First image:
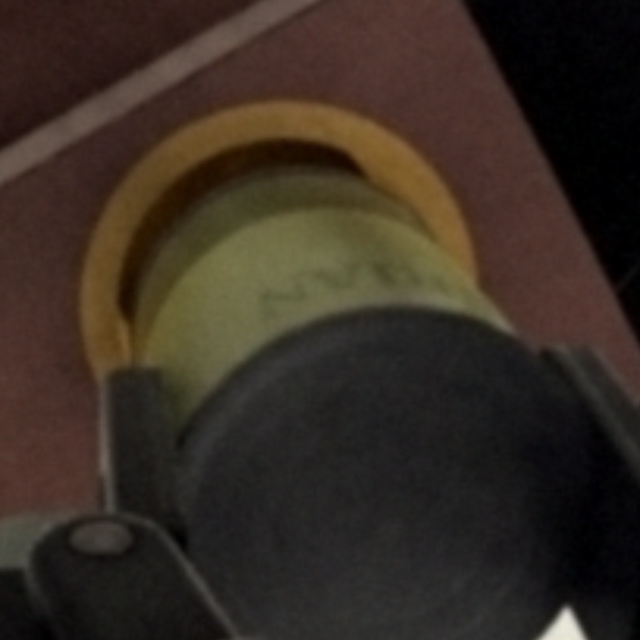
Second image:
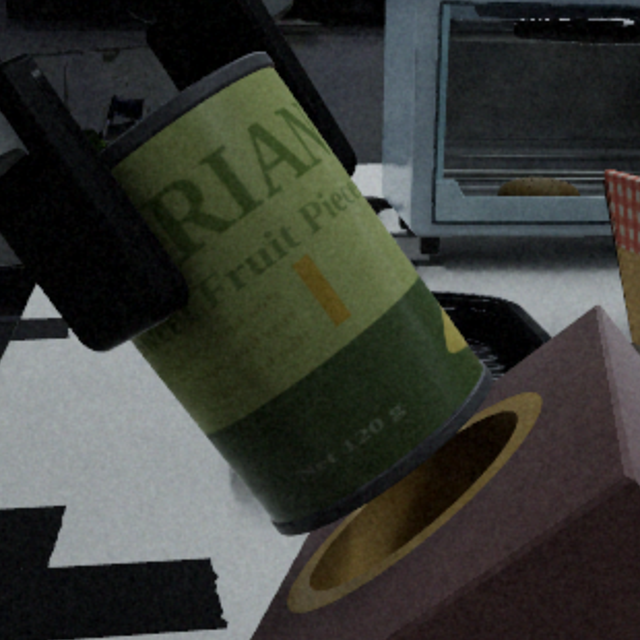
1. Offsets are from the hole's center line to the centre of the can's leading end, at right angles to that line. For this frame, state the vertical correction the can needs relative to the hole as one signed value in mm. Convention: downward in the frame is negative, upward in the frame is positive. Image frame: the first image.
+2 mm

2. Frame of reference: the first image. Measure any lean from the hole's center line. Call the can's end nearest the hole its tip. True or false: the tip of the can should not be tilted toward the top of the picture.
True

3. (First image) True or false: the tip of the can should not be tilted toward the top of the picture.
True

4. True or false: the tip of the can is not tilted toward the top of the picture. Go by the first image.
False
